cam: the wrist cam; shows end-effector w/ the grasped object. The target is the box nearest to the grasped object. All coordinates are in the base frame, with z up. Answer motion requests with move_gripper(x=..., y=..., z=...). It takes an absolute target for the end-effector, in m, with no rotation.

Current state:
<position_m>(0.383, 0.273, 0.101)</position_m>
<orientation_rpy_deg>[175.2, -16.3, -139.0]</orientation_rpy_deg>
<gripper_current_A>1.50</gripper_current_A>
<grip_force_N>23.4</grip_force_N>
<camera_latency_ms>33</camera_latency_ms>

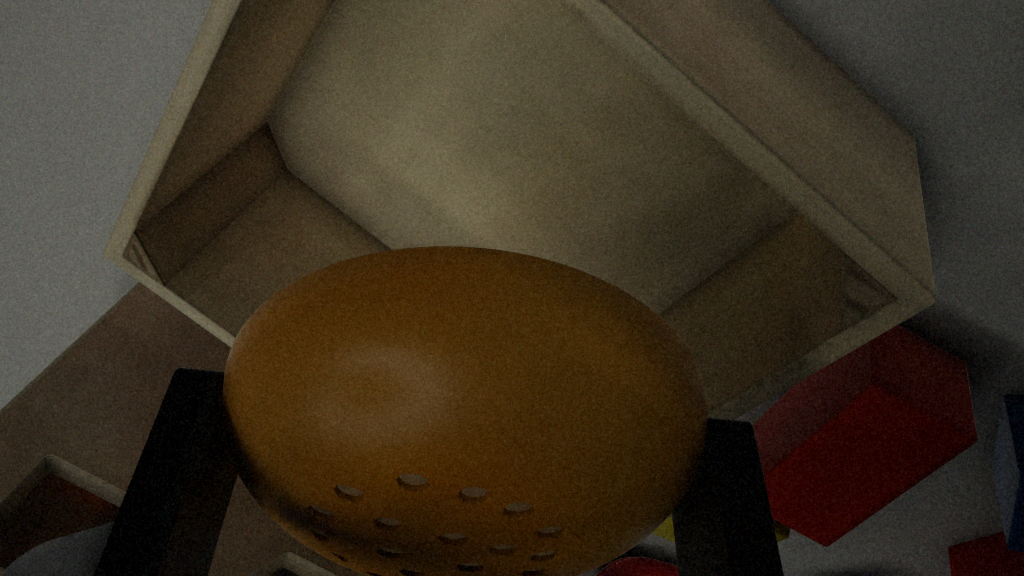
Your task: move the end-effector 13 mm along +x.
move_gripper(x=0.396, y=0.273, z=0.101)

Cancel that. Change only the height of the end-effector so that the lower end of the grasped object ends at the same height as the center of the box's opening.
move_gripper(x=0.383, y=0.273, z=0.057)

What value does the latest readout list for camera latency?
33 ms
